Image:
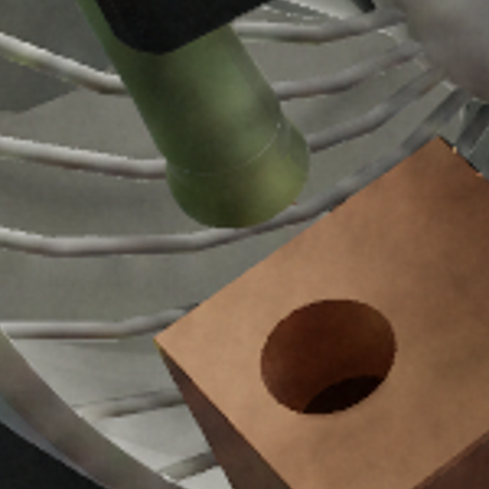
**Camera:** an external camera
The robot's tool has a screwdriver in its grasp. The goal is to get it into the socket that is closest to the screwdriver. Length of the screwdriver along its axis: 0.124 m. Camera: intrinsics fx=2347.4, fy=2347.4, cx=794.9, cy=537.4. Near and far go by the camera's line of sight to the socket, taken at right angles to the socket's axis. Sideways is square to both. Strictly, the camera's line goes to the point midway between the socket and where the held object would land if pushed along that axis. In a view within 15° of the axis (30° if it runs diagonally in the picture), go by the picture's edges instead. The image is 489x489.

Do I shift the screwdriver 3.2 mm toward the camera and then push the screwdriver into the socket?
No. Swing the screwdriver's rear end 3 degrees right and 3 degrees away from the camera, pivoting on its leading end. Then make that move, and guide it straight in.
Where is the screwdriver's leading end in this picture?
(248, 180)
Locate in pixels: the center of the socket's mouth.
(328, 356)
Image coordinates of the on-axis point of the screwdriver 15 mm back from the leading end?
(189, 69)
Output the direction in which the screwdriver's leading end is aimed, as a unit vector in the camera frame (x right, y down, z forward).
[0.07, 0.40, 0.91]
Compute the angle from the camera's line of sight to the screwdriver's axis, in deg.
36 degrees
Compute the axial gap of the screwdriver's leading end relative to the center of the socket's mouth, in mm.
21.7 mm
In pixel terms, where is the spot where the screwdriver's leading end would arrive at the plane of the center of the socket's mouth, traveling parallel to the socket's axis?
(312, 329)
